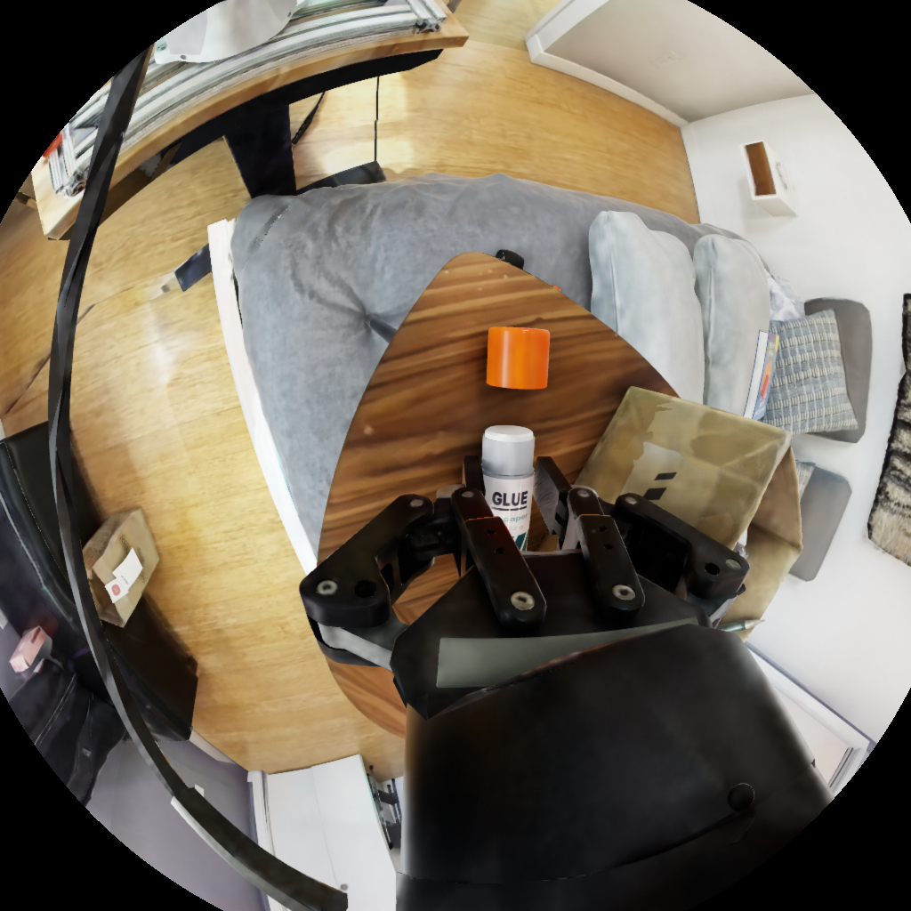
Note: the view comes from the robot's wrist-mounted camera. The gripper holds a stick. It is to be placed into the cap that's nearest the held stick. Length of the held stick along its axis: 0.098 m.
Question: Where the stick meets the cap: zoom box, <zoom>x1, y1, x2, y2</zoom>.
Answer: <zoom>450, 320, 660, 530</zoom>
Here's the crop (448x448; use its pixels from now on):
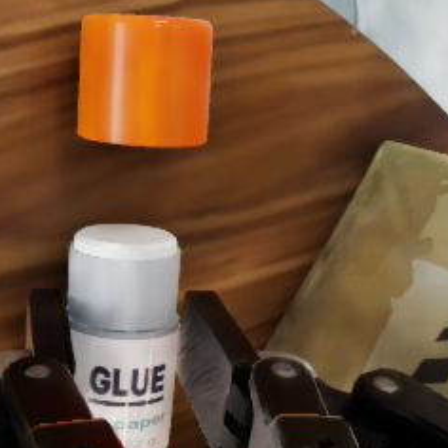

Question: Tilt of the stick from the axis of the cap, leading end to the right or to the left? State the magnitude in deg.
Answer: 1 deg left

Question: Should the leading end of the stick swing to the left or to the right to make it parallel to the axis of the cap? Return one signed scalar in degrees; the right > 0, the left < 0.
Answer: +1

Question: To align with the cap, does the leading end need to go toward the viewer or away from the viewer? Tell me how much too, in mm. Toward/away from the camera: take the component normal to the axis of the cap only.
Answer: Unclear from this view: probably between 4.0 mm toward and 10.0 mm away. I'd look again from closer, or from another side.
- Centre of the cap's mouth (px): (142, 137)
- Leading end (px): (126, 232)
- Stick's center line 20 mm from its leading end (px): (121, 319)
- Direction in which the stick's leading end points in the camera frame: [0.01, -0.96, -0.29]

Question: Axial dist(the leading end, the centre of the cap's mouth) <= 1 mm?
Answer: No
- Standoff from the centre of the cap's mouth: 21.2 mm
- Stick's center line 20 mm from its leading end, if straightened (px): (120, 318)
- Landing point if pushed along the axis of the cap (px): (131, 135)
